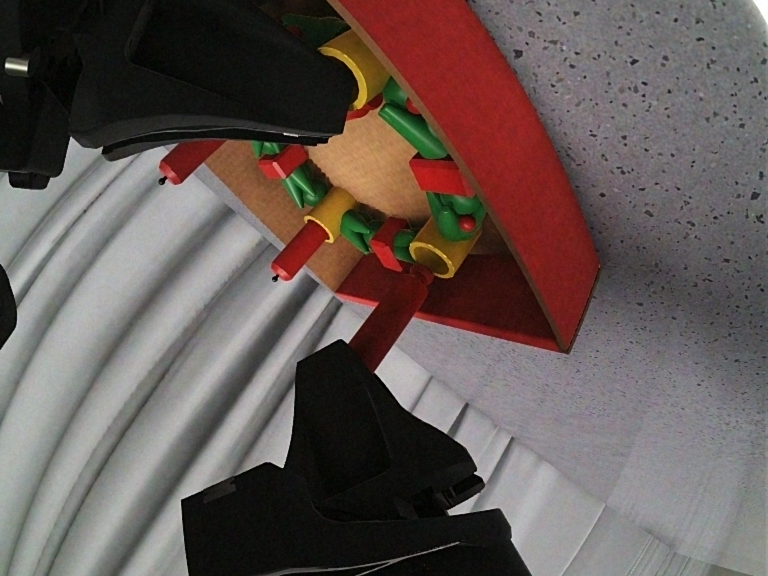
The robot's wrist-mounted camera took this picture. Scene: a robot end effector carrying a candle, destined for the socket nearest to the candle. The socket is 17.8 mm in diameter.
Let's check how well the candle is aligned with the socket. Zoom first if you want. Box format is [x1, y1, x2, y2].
[350, 230, 470, 350]
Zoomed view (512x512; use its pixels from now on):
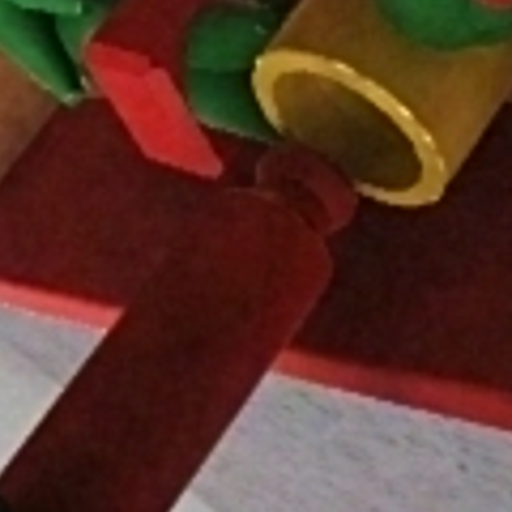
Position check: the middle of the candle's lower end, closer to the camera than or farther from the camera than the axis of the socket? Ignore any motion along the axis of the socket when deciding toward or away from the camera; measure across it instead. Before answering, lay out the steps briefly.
Leading end at x=314, y=176, socket at x=345, y=132
Gap along the axis ≈ 1.2 mm
Pushed straight in, it lands at x=319, y=169
Its miss has a component of 45.3 px farther from the camera
Scale that way ≈ 3.86 px/mm
Offset = 45.3 / 3.86 = 11.7 mm
Answer: Farther
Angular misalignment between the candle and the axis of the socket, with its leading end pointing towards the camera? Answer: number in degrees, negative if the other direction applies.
-8
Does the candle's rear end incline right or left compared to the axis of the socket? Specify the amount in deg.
0°
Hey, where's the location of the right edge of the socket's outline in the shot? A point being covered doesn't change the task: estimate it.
x=417, y=183
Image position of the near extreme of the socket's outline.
x=369, y=98
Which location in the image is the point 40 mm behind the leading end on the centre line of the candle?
x=114, y=453
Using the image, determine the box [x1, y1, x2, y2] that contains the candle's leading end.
[268, 137, 361, 215]
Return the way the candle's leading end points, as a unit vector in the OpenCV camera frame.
[0.55, -0.71, 0.43]
